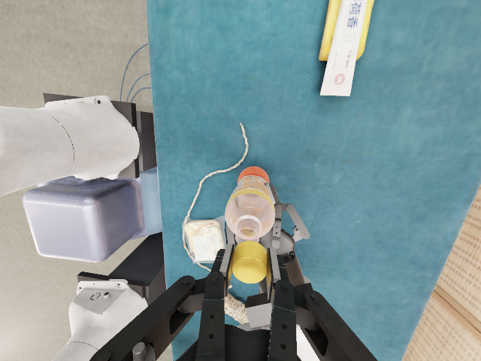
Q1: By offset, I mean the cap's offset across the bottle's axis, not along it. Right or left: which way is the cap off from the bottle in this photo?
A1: It's off to the right.
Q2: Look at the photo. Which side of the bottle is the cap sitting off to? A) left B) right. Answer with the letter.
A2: B
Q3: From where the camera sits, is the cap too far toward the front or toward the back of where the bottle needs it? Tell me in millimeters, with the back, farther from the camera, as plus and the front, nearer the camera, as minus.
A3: +4.0 mm
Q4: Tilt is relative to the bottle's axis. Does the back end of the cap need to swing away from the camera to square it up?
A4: No
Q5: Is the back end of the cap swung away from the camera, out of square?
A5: Yes
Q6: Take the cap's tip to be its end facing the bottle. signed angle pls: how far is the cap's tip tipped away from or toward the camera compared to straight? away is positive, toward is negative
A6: -5°
